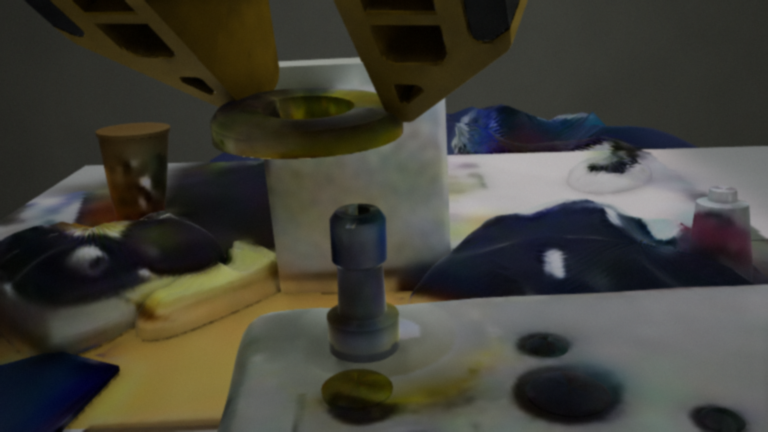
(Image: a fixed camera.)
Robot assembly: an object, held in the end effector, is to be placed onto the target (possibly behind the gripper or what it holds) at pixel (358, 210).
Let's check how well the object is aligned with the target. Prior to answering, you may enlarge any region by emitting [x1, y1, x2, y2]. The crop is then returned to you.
[180, 30, 460, 310]
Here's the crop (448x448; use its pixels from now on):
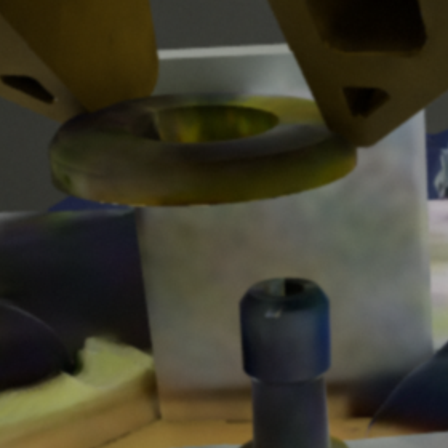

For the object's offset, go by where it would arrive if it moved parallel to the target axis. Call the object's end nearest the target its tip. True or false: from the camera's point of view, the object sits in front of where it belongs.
False

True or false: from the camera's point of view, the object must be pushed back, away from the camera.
False

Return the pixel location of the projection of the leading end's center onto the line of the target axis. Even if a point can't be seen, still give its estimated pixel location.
[280, 168]

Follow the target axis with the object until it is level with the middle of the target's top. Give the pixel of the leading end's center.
[212, 287]

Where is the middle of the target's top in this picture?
[285, 288]

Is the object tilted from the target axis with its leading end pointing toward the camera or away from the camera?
Away

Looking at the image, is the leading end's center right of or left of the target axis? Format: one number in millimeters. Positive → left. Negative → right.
8.9

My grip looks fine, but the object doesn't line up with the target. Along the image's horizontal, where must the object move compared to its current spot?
To the right of it.

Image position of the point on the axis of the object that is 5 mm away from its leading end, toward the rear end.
[202, 126]

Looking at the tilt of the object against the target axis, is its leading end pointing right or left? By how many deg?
Right, 0.6°

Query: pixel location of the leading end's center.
[205, 167]

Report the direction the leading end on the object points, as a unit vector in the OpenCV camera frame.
[0.03, 0.94, 0.34]

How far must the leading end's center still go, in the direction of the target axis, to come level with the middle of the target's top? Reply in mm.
15.1 mm
